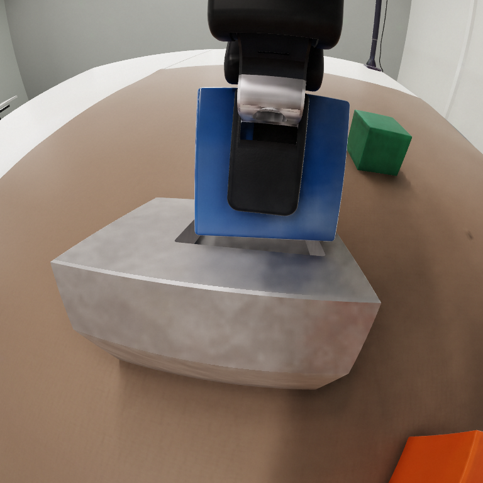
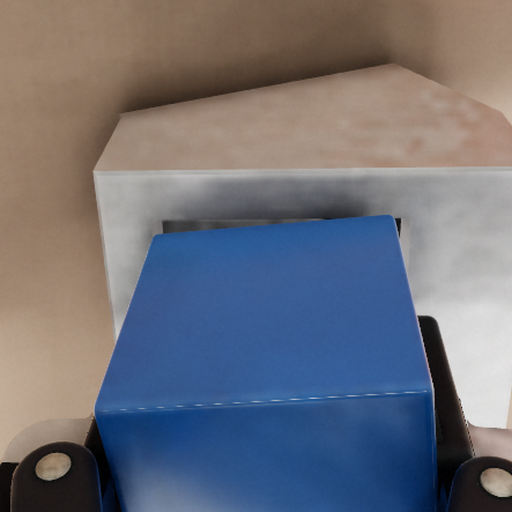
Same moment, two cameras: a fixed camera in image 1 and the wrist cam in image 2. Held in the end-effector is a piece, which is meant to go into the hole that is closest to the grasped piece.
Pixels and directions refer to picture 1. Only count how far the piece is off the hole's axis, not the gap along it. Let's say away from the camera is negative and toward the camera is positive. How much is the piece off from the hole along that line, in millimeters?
+0.7 mm
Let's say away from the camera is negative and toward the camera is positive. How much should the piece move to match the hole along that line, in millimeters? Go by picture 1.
-0.7 mm
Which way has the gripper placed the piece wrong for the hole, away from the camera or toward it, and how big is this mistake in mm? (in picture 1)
Toward the camera, 0.7 mm.
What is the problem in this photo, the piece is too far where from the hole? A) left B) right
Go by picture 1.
B
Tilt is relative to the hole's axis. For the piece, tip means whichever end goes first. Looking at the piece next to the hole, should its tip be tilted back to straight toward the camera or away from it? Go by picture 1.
Its tip should be tilted back away from the camera.
